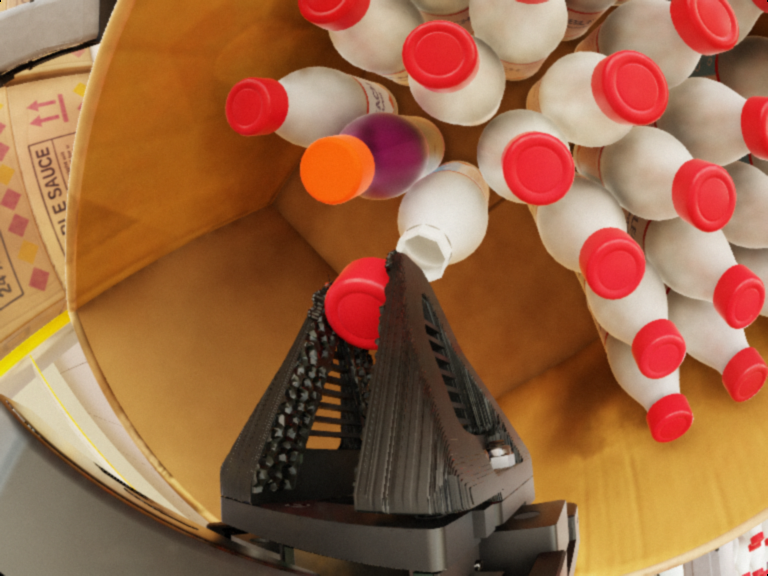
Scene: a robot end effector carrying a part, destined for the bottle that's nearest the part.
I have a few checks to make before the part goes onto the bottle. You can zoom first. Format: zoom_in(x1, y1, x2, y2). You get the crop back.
zoom_in(290, 170, 460, 340)
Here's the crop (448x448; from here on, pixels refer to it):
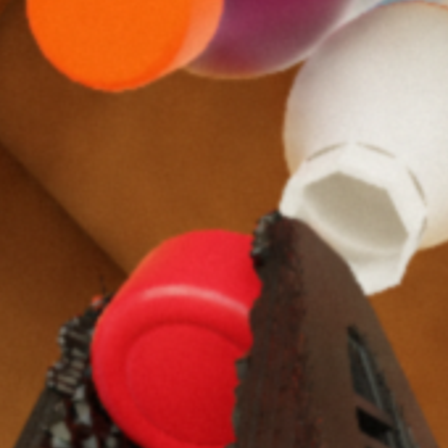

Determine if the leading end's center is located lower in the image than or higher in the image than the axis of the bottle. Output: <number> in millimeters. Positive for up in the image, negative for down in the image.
-2.9

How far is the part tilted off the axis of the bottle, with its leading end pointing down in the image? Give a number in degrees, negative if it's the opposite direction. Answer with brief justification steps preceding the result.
Leading end at (227, 329)
10 mm back along its center line: (203, 370)
If it were straight, that would be at (201, 366)
The difference has a component of 2.9 px down in the image
At about 6.77 px/mm, that's 2.9 / 6.77 = 0.4 mm
Its back end leans asin(0.4 / 10) = 2° that way, so its leading end points up in the image
=> -2

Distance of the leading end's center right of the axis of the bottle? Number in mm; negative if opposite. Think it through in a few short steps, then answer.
Leading end at (227, 329), bottle at (343, 234)
Gap along the axis ≈ 30.1 mm
Pushed straight on, it lands at (287, 243)
Its miss has a component of 56.0 px left
Scale that way ≈ 6.04 px/mm
Offset = 56.0 / 6.04 = 9.3 mm
=> -9.3

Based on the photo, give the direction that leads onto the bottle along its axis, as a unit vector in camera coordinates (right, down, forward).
[0.31, -0.45, 0.84]

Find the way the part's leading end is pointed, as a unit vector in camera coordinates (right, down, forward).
[0.28, -0.49, 0.83]
